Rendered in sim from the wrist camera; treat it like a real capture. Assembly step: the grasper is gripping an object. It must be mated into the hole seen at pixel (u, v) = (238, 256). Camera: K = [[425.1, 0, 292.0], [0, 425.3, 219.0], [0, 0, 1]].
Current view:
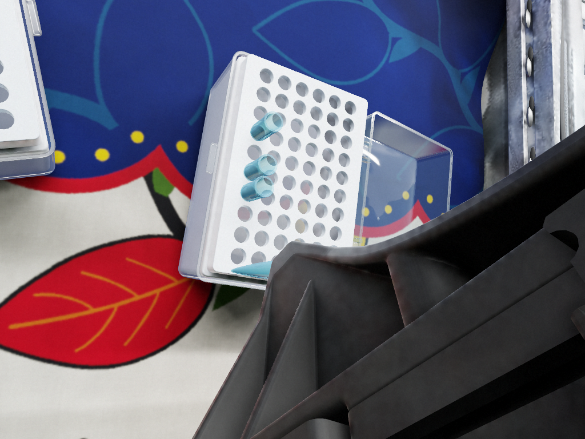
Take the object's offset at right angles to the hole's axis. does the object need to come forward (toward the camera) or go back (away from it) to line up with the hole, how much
back, 4 mm

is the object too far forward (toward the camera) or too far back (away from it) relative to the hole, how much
too far forward, 4 mm

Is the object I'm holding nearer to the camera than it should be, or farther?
It's nearer than it should be.

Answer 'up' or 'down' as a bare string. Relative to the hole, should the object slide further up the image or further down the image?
up

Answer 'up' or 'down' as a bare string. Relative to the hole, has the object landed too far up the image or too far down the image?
down
